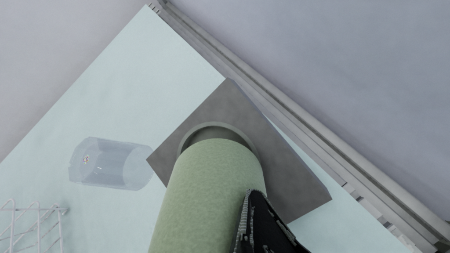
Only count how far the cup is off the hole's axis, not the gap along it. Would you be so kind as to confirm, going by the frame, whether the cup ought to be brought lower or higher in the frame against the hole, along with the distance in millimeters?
Higher, 6.4 mm
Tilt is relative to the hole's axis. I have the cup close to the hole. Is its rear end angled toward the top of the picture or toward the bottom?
Bottom
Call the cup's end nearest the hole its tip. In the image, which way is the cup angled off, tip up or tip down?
Tip up
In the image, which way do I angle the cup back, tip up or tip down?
Tip down
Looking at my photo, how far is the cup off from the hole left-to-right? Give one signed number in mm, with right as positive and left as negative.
+8.7 mm
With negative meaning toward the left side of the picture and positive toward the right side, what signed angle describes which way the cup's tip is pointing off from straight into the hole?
-18°
